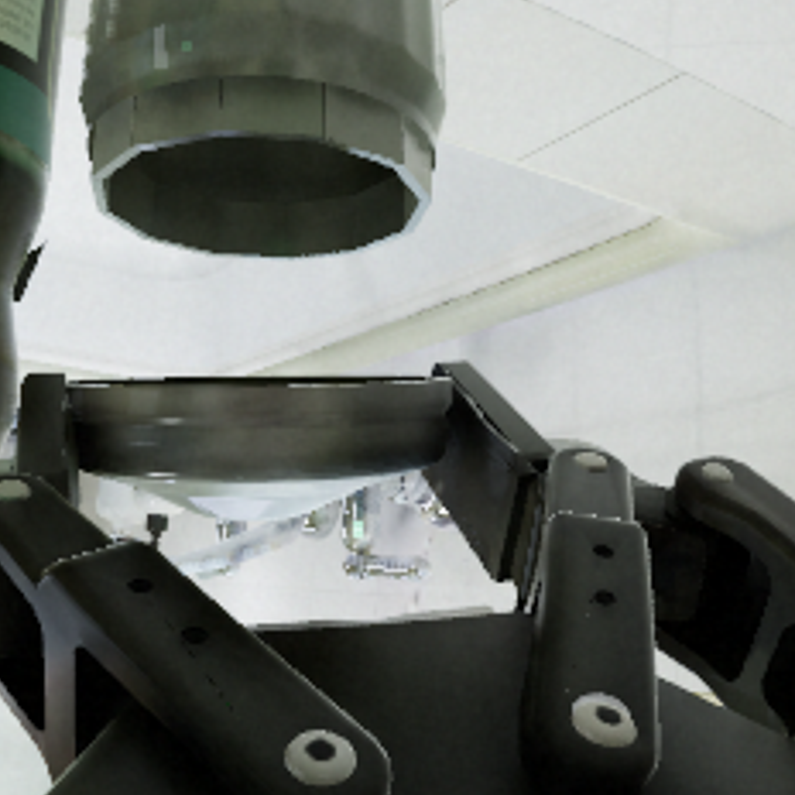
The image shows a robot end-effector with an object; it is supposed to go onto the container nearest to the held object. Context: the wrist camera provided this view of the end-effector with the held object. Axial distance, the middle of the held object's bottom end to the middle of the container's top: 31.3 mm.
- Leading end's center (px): [251, 380]
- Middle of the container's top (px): [259, 207]
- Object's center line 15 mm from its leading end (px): [251, 468]
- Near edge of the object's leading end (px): [256, 386]
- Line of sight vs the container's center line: 69 degrees
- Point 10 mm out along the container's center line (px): [256, 260]
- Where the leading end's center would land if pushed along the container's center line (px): [262, 207]
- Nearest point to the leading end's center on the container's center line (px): [248, 380]

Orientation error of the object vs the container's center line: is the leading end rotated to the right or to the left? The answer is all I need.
Left

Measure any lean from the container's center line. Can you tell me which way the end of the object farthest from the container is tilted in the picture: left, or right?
Right

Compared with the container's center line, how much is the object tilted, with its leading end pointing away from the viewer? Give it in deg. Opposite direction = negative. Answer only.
-13

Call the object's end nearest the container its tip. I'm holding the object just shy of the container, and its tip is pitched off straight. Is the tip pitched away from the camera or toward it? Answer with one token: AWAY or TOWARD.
TOWARD
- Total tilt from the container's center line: 14 degrees
